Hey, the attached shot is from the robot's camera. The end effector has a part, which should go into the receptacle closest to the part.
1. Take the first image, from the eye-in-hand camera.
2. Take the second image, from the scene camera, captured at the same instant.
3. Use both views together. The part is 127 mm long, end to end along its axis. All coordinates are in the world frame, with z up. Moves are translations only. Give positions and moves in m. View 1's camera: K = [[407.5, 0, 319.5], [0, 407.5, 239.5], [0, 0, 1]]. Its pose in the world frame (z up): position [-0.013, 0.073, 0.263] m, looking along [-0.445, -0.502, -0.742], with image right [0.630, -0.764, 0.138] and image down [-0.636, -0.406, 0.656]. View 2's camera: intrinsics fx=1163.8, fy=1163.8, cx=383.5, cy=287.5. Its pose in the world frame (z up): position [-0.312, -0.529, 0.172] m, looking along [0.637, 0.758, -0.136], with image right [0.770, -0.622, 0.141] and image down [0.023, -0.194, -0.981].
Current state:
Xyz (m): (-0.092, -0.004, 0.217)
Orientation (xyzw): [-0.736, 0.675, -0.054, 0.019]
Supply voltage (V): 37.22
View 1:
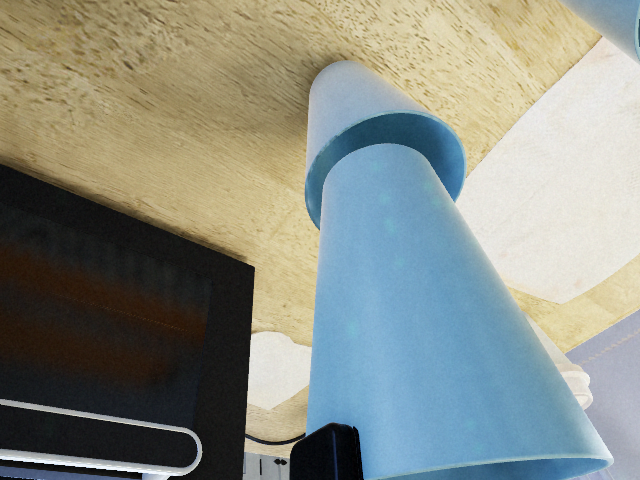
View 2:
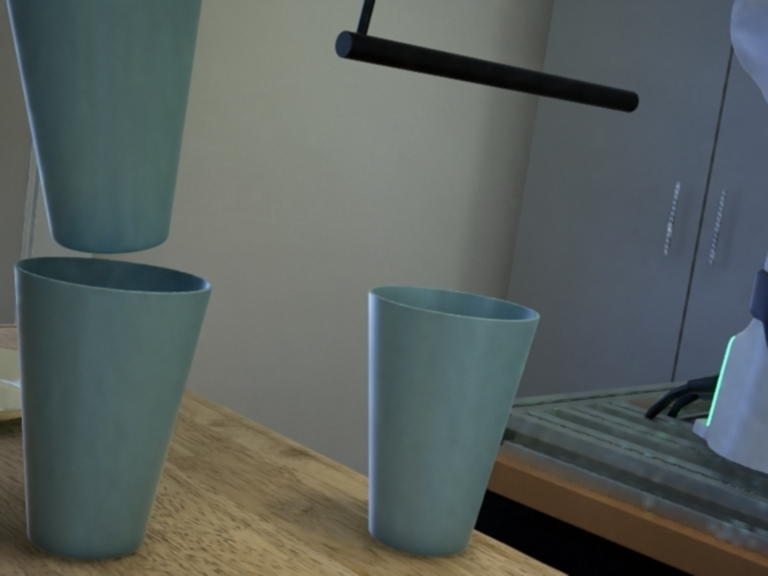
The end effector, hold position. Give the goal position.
(-0.092, -0.004, 0.217)

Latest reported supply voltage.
37.22 V
